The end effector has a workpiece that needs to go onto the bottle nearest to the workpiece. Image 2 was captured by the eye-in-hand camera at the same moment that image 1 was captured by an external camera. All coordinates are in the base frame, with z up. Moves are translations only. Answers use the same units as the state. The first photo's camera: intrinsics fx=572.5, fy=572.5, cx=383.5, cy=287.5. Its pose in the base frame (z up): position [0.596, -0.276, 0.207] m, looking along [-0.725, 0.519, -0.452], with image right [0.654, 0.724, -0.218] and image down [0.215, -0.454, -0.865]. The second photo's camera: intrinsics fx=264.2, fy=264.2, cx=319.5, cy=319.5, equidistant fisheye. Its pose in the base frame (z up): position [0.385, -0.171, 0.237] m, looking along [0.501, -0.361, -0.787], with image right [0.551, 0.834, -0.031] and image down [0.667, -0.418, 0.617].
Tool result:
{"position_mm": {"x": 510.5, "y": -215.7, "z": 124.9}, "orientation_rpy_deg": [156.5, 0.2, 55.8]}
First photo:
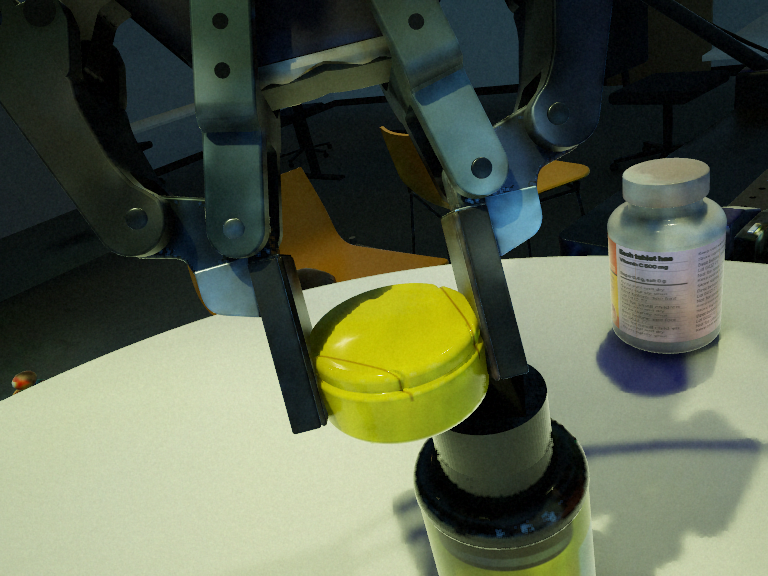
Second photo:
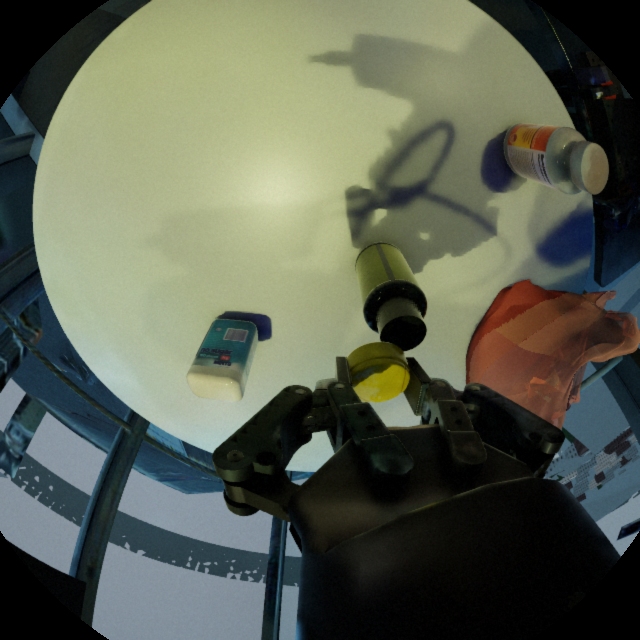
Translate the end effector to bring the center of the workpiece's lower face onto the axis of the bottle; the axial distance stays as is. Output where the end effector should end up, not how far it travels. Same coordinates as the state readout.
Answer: {"x": 513.0, "y": -193.0, "z": 124.9}

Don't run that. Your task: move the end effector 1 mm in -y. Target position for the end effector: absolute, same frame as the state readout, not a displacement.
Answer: {"x": 510.5, "y": -216.7, "z": 124.9}

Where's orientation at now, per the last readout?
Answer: [156.5, 0.2, 55.8]
